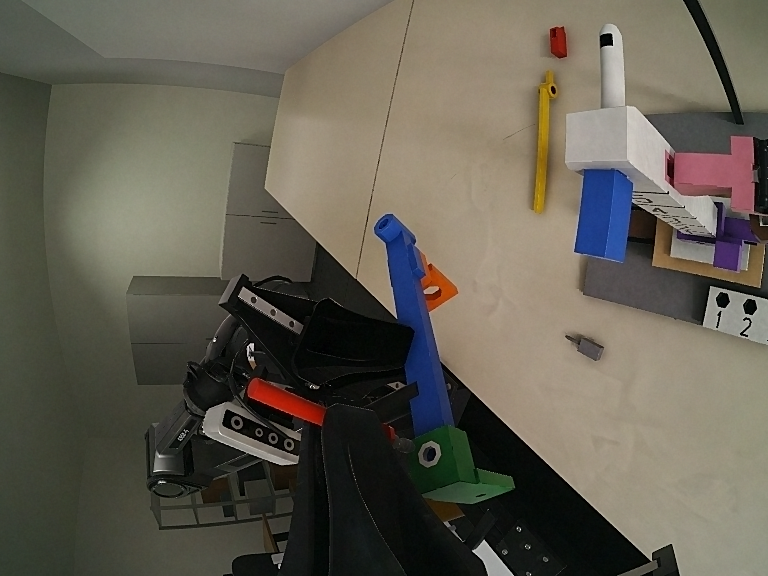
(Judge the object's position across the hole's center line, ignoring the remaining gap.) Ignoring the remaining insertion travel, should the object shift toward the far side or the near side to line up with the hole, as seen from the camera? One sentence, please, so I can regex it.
It should shift toward the near side.
